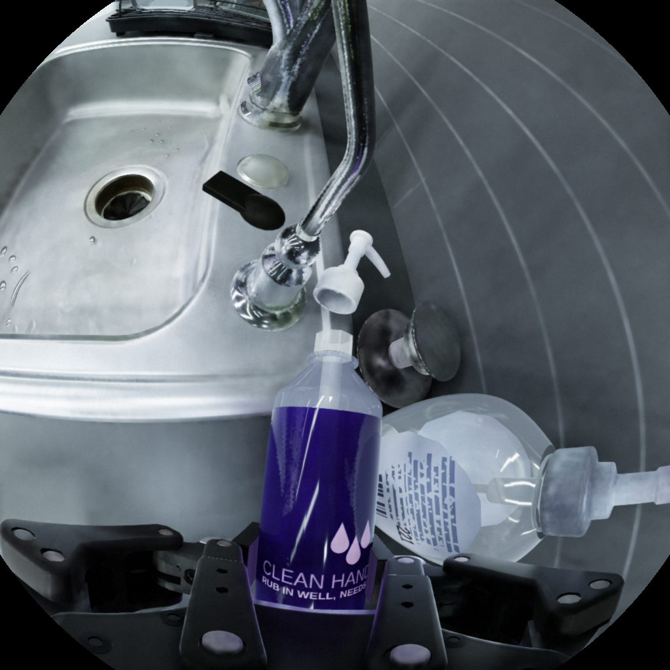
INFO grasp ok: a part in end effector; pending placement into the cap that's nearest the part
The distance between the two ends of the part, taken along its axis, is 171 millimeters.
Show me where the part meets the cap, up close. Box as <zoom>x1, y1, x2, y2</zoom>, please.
<zoom>210, 280, 450, 520</zoom>
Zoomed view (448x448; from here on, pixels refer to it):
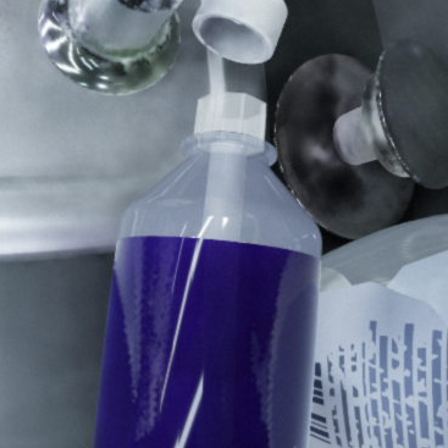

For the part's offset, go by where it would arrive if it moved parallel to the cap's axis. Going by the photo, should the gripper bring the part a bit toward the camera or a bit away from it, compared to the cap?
A bit away from the camera, 2.8 mm.

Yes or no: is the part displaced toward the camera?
Yes

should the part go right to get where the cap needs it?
no

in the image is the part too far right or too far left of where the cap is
too far right

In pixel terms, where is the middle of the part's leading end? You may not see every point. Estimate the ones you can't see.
(232, 107)

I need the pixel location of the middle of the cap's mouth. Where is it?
(231, 40)

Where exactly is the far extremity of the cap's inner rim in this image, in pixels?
(225, 56)

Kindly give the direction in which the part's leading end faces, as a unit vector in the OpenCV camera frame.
[0.09, -0.90, 0.43]

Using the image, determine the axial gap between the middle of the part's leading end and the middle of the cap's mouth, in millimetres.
19.9 mm

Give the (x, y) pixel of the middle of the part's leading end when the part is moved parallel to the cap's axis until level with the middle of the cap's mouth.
(258, 45)
